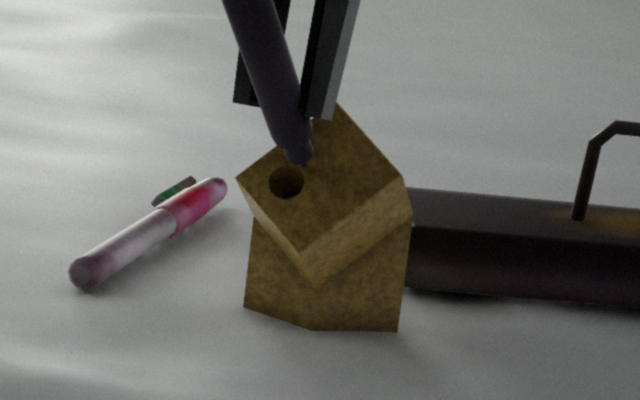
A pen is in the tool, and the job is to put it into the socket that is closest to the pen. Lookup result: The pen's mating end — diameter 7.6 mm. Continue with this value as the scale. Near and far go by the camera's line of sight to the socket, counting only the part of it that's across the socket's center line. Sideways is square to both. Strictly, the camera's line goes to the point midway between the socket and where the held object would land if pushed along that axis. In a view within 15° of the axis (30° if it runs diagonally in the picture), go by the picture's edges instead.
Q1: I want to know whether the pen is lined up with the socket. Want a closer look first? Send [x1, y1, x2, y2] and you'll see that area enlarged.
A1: [250, 90, 370, 210]
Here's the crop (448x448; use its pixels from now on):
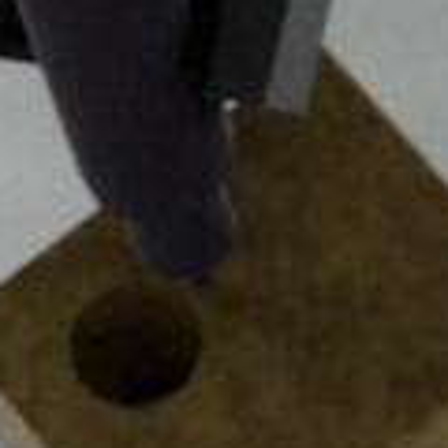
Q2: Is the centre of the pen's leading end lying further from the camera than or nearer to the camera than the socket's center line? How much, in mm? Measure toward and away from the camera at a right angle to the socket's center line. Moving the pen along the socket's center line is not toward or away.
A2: further, 2.1 mm
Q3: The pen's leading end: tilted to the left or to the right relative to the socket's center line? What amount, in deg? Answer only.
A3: left, 1°
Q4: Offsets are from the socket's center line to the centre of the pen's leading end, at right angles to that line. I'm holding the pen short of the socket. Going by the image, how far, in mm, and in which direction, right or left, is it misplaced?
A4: 6.1 mm, right
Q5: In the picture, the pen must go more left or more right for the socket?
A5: More left
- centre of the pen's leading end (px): (201, 282)
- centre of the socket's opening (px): (135, 344)
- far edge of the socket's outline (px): (112, 287)
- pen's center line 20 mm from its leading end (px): (158, 156)
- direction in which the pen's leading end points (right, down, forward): [0.14, 0.42, 0.90]
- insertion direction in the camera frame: [0.16, 0.39, 0.91]
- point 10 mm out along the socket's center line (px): (111, 287)
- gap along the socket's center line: 1.0 mm
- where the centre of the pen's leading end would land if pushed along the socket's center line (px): (203, 287)
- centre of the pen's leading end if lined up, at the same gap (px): (133, 338)
